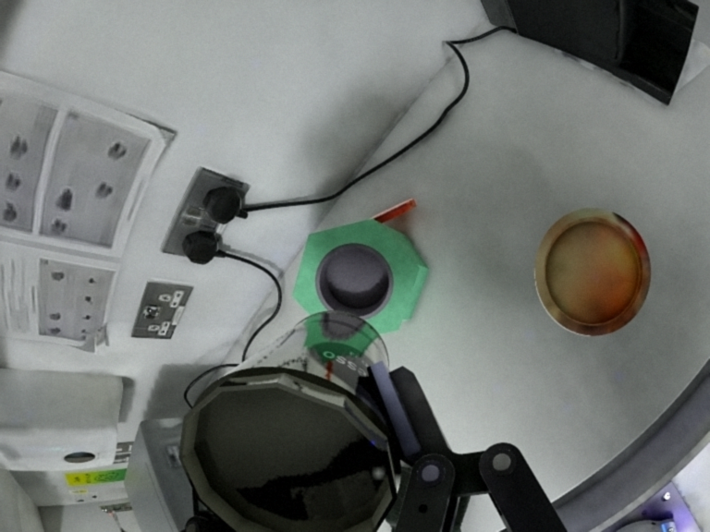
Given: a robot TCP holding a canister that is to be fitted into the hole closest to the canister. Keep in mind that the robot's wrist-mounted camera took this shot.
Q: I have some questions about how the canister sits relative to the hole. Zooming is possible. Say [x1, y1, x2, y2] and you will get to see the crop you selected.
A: [130, 112, 550, 532]
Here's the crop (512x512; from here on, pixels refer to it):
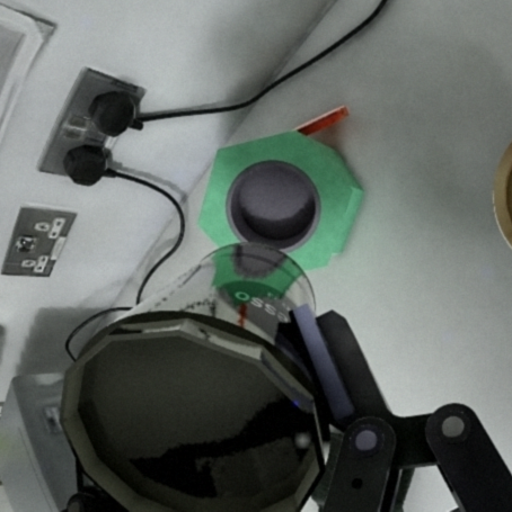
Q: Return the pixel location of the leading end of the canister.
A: (248, 307)
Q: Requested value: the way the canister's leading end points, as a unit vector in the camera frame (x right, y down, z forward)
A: [0.06, 0.01, 1.00]
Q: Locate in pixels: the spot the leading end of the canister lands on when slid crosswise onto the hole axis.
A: (239, 248)
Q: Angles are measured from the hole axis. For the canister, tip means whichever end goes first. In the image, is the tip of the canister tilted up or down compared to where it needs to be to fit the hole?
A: down
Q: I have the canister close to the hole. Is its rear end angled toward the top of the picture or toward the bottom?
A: Top
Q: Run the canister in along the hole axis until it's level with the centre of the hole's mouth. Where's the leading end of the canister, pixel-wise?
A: (277, 244)
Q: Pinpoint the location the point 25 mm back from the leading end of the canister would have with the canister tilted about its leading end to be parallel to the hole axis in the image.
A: (239, 326)
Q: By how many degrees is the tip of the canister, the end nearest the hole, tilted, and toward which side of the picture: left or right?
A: 3° to the left
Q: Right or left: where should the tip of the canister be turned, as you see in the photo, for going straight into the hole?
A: right
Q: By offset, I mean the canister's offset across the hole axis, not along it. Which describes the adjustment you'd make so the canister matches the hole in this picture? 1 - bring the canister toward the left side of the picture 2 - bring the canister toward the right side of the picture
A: 1
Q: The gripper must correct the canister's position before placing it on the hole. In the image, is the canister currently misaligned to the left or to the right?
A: To the right
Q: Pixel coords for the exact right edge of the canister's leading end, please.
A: (315, 308)
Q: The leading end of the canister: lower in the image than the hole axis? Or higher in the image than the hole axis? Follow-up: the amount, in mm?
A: 34.0 mm lower
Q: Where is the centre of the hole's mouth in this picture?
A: (272, 208)
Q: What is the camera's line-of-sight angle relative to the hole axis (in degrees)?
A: 11
